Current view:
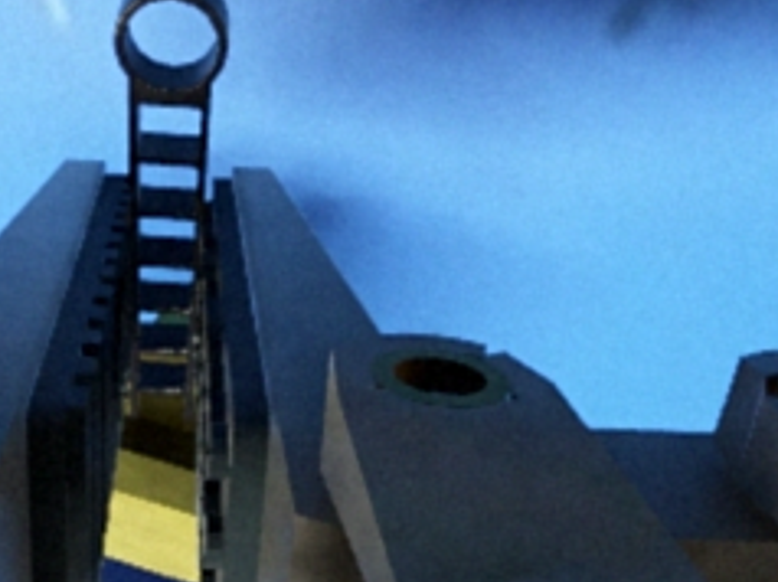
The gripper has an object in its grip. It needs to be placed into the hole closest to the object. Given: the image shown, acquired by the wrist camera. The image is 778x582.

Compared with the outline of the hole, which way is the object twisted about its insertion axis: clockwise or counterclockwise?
It's twisted counterclockwise.
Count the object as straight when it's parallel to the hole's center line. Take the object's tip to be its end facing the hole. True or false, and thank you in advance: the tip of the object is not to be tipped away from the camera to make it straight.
False
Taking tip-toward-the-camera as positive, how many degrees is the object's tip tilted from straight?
24 degrees
